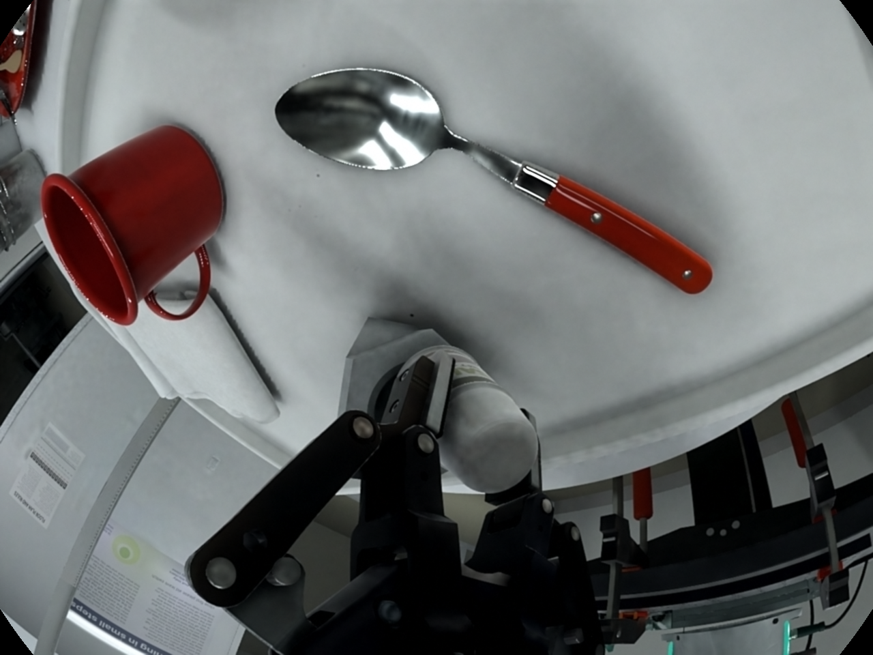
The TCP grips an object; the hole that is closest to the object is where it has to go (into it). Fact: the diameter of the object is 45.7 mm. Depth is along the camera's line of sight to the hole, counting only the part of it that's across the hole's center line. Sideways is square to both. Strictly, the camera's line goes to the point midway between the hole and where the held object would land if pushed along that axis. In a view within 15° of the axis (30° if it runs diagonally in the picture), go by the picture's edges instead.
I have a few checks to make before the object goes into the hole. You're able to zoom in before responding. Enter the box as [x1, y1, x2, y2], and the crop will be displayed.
[320, 270, 590, 540]
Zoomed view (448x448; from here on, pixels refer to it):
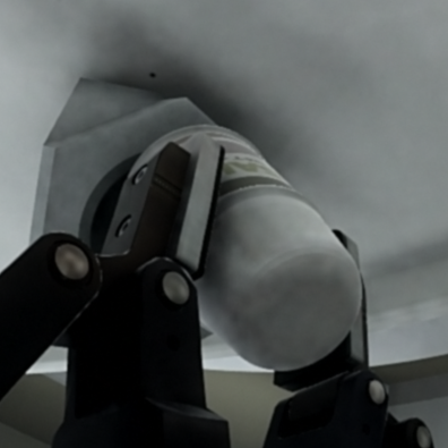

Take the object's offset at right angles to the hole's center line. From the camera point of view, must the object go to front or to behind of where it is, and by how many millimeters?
To front, 3.2 mm

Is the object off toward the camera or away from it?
away

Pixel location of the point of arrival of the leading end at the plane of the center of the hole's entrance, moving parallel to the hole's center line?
[191, 198]

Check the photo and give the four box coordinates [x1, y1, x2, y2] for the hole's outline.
[90, 160, 234, 311]

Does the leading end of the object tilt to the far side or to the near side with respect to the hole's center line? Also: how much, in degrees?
2° to the far side

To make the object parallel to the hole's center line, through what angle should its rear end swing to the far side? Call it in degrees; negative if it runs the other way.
2

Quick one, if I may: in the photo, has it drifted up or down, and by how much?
Up, 13.7 mm

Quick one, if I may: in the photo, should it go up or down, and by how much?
Down, 13.7 mm

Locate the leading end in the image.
[198, 200]

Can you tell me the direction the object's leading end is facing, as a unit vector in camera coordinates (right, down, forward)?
[-0.27, -0.14, 0.95]

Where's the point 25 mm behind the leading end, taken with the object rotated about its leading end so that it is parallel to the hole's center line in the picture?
[237, 212]

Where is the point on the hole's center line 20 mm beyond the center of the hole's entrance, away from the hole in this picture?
[191, 250]

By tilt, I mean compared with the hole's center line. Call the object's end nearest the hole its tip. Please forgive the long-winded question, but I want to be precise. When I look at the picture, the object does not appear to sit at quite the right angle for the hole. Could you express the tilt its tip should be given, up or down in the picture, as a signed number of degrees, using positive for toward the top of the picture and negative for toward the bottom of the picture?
-13°

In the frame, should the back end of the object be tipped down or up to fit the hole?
up

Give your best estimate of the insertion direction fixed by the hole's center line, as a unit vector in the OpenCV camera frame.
[-0.38, 0.04, 0.92]

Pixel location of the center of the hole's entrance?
[165, 237]

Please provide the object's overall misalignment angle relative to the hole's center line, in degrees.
13
